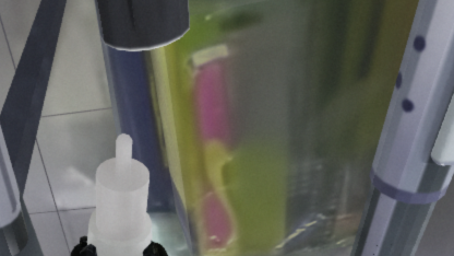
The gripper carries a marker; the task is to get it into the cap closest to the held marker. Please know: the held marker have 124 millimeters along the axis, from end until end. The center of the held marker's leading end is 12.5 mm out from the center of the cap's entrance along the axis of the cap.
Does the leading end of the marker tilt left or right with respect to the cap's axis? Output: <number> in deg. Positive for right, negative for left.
10
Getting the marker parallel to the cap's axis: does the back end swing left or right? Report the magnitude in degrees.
10° right
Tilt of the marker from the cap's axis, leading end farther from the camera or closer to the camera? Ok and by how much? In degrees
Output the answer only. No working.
0°
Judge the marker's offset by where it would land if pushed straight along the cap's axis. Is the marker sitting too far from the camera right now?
No
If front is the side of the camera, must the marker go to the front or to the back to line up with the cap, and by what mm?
To the back, 2.4 mm.
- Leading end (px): (124, 135)
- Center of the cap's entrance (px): (145, 32)
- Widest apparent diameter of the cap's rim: 75 px
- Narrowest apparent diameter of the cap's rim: 30 px
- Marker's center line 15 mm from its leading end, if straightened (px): (138, 215)
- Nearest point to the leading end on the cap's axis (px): (156, 119)
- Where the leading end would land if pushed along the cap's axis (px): (108, 47)
